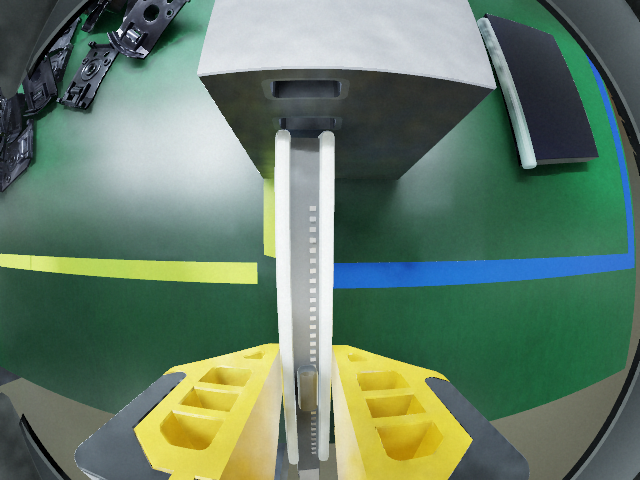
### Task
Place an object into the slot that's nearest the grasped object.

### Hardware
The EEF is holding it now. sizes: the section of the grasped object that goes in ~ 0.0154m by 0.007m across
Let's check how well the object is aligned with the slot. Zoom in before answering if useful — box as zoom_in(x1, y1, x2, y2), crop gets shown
zoom_in(140, 40, 460, 360)
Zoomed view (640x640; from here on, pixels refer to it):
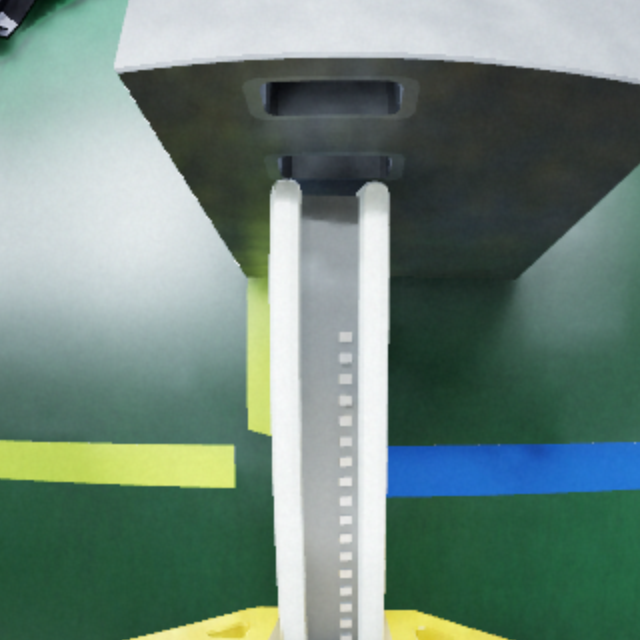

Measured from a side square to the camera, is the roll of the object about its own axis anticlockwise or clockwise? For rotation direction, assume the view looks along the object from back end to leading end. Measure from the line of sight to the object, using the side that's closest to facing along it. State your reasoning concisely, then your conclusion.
Across its leading end, its midline runs from (271, 182) to (385, 185)
Square to the camera, that would run from (271, 183) to (386, 183)
So it's rolled about 7° clockwise
So: Clockwise

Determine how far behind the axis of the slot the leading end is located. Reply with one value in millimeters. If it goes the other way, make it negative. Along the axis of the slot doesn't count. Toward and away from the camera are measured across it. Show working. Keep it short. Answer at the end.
Leading end at (328, 183), slot at (334, 167)
Gap along the axis ≈ 4.8 mm
Pushed straight in, it lands at (329, 151)
Its miss has a component of 15.2 px toward the viewer
Scale that way ≈ 3.13 px/mm
Offset = 15.2 / 3.13 = 4.9 mm
So: -4.9

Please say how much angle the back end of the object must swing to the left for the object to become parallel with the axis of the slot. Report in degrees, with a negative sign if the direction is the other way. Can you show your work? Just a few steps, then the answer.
Leading end at (328, 183)
50 mm back along its center line: (329, 542)
If it were straight, that would be at (327, 567)
The difference has a component of 1.7 px to the right
At about 7.43 px/mm, that's 1.7 / 7.43 = 0.2 mm
Its back end leans asin(0.2 / 50) = 0° that way
So: 0

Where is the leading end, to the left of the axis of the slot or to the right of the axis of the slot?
Left

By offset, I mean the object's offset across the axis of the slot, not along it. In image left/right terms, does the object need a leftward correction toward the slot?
No

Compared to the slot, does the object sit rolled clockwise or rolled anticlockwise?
Clockwise

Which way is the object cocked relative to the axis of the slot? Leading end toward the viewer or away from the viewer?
Toward
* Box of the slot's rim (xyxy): [276, 155, 392, 178]
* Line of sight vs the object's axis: 79°
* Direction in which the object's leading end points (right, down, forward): [0.00, -0.99, -0.17]
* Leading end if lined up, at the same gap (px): (334, 197)
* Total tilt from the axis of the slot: 13°
